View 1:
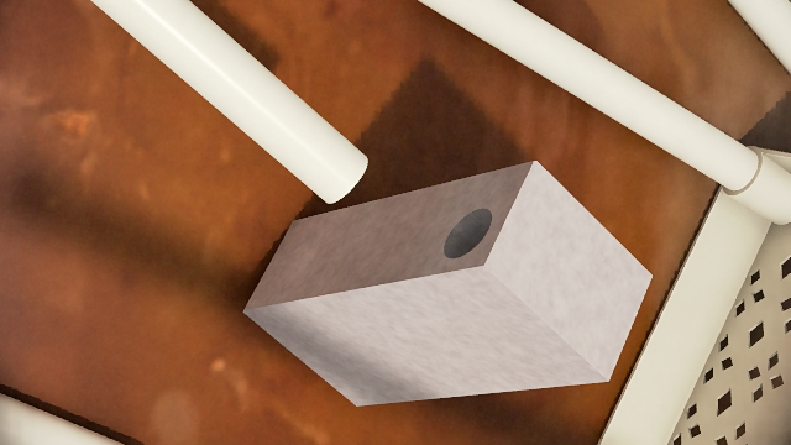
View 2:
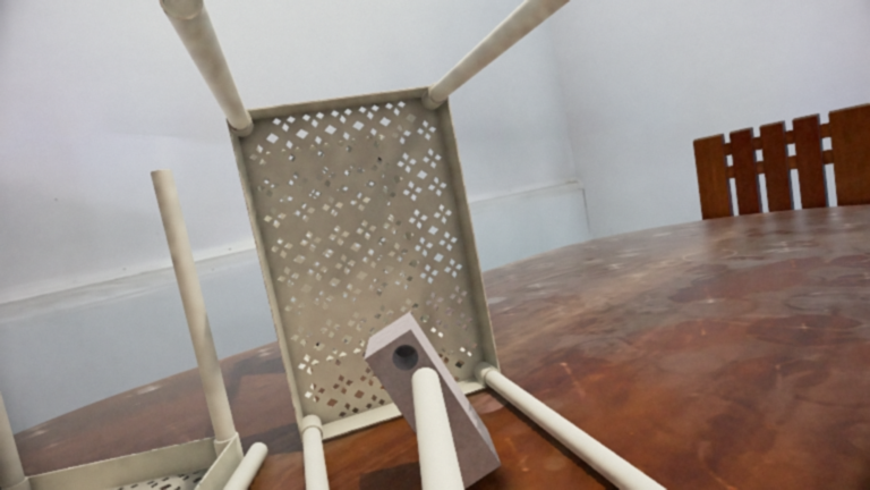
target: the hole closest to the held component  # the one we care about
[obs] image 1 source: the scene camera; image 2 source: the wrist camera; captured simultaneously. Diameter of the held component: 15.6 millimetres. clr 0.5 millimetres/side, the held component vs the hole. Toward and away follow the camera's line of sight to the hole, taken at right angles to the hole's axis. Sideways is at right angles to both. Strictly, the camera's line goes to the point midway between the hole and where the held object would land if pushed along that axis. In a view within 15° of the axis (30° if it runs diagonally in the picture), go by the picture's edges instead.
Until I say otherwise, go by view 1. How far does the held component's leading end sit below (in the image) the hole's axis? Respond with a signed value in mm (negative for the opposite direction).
11.1
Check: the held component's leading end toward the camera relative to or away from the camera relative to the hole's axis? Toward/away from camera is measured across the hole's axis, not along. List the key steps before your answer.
View 1: leading end at (347, 180), hole at (467, 233)
View 2: leading end at (425, 380), hole at (405, 357)
Let g be the gap along the axis, d the offset away from view 1's camera, and s the offset downward in view 1
s ≈ 11.1 mm
In view 1 it looks 31.9 mm out along the axis: 0.89 g + 0.46 d - 0.01 s = 31.9
In view 2 it looks 13.0 mm out along the axis: 0.3 g + 0.95 d + 0.01 s = 13.0
Solving: g = 34.6 mm, d = 2.6 mm
Final answer: Away
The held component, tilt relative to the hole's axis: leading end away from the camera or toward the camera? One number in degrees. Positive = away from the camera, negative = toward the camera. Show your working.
If it were straight, the held component would be seen about 67° from end-on
It's seen about 72° from end-on
Its rear end leans 72 - 67 = 5° away from the camera, so its leading end points toward the camera
Final answer: -5
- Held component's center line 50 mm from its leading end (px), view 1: (201, 53)
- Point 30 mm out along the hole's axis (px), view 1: (392, 162)
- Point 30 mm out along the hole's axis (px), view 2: (405, 373)
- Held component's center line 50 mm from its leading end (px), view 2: (432, 426)
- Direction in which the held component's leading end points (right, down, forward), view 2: [-0.09, -0.16, 0.98]
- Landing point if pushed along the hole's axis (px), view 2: (422, 361)
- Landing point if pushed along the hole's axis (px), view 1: (435, 261)
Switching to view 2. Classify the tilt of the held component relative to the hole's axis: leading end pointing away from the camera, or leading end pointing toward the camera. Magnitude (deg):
Toward, 5°
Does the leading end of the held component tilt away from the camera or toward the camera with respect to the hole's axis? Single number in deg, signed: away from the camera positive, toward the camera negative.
-5
